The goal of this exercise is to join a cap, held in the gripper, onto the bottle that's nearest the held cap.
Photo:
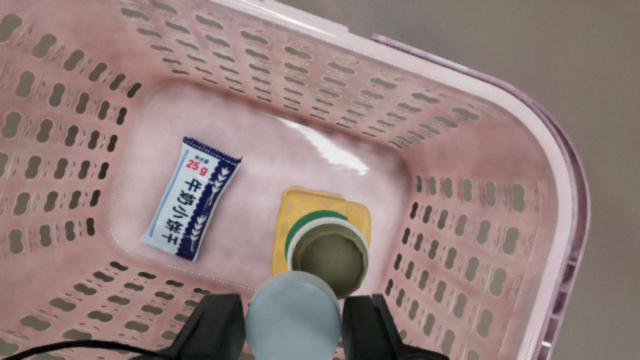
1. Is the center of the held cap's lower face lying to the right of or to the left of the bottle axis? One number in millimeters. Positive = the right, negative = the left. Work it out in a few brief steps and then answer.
Leading end at (294,316), bottle at (332,265)
Gap along the axis ≈ 18.1 mm
Pushed straight on, it lands at (293,302)
Its miss has a component of 45.7 px to the left
Scale that way ≈ 2.15 px/mm
Offset = 45.7 / 2.15 = 21.3 mm
Final answer: -21.3
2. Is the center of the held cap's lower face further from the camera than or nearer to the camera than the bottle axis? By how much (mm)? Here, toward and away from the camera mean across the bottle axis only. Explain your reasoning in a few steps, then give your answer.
Leading end at (294,316), bottle at (332,265)
Gap along the axis ≈ 18.1 mm
Pushed straight on, it lands at (293,302)
Its miss has a component of 26.5 px further from the camera
Scale that way ≈ 2.12 px/mm
Offset = 26.5 / 2.12 = 12.5 mm
Final answer: further, 12.5 mm
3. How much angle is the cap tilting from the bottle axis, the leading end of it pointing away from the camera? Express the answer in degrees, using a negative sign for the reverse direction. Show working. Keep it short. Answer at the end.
Leading end at (294,316)
10 mm back along its center line: (293,325)
If it were straight, that would be at (295,326)
The difference has a component of 1.2 px nearer to the camera
At about 2.5 px/mm, that's 1.2 / 2.5 = 0.5 mm
Its back end leans asin(0.5 / 10) = 3° that way, so its leading end points further from the camera
Final answer: 3
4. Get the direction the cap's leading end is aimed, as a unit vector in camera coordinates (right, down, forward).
[-0.02, 0.01, 1.00]
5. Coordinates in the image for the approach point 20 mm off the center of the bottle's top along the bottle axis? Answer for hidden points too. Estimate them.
(337,277)
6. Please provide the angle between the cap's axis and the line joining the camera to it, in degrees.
19 degrees
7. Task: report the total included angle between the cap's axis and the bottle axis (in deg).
4 degrees
